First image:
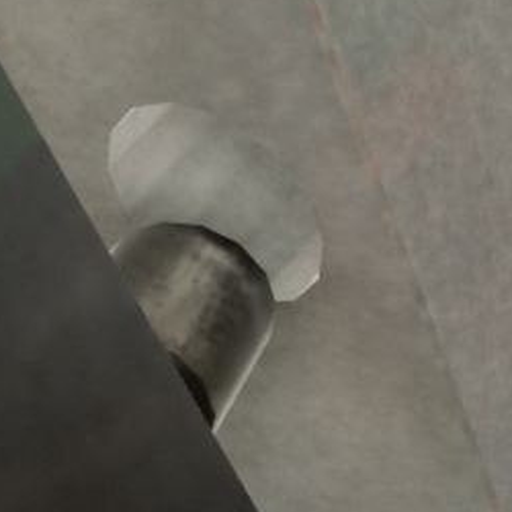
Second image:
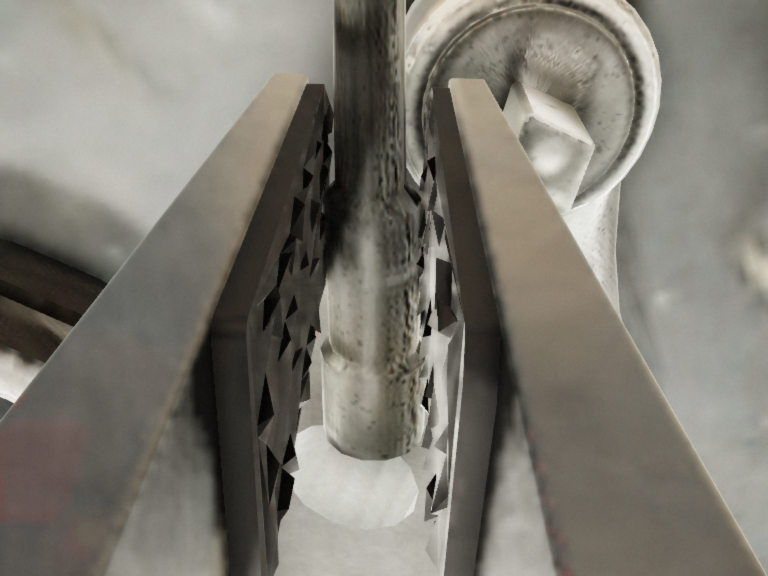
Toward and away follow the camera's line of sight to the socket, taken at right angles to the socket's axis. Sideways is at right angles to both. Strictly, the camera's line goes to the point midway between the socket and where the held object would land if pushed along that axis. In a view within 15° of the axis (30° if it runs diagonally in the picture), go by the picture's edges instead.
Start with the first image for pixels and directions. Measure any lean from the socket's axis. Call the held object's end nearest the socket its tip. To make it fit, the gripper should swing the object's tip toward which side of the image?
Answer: Right

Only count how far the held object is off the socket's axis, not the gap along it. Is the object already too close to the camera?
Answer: No

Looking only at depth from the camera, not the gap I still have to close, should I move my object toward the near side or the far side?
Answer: Toward the near side.

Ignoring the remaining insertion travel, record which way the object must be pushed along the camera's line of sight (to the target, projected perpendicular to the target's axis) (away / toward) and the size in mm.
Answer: Toward, 3.2 mm

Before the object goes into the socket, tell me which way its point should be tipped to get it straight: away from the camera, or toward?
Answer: Toward

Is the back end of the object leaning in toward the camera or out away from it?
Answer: toward

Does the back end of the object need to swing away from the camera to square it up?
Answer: Yes

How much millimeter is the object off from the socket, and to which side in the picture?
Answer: 3.1 mm to the right

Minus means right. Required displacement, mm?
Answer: 3.1 mm
